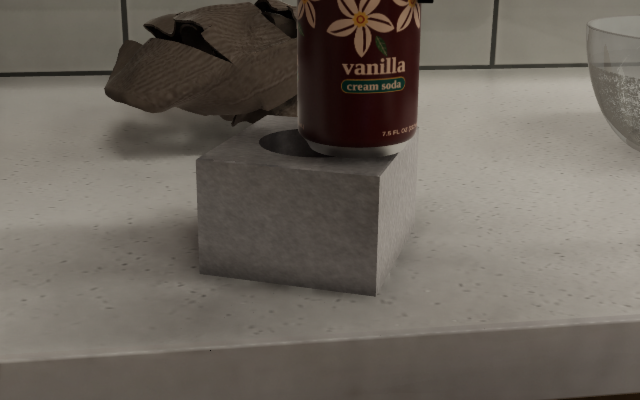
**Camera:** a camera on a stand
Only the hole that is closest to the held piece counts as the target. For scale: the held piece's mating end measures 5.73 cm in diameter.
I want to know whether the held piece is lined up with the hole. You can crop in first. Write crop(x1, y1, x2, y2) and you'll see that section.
crop(200, 0, 550, 350)
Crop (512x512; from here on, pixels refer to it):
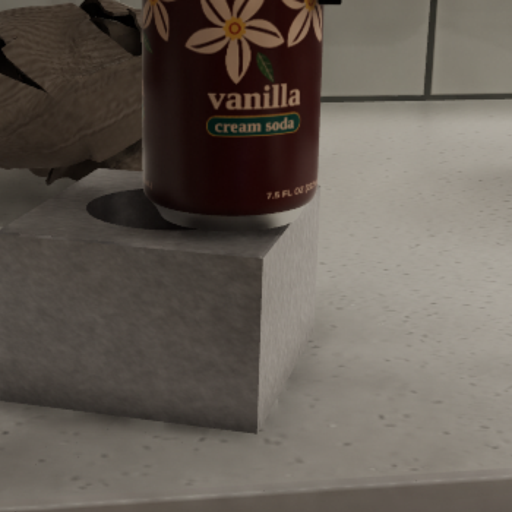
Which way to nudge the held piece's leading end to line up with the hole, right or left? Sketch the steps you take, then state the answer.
Lower end at [229, 213], hole at [171, 207]
Gap along the axis ≈ 1.4 mm
Pushed straight in, it lands at [229, 217]
Its miss has a component of 57.8 px right
Scale that way ≈ 2.98 px/mm
Offset = 57.8 / 2.98 = 19.4 mm
Answer: left
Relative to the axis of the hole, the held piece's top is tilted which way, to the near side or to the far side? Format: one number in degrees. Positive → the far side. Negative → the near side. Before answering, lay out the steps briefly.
If it were straight, the held piece would be seen about 75° from end-on
It's seen about 75° from end-on
Its top leans 75 - 75 = 0°
Answer: 0
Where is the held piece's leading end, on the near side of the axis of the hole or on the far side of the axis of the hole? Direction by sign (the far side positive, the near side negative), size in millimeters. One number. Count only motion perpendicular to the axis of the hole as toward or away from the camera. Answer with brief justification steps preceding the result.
Lower end at [229, 213], hole at [171, 207]
Gap along the axis ≈ 1.4 mm
Pushed straight in, it lands at [229, 217]
Its miss has a component of 8.9 px to the near side
Scale that way ≈ 0.75 px/mm
Offset = 8.9 / 0.75 = 11.9 mm
Answer: -11.9
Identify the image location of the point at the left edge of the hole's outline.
[86, 206]
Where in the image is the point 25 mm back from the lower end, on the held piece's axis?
[230, 139]
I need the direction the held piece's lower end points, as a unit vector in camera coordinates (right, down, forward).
[0.00, 0.95, 0.32]
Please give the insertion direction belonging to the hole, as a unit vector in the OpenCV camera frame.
[-0.01, 0.95, 0.31]
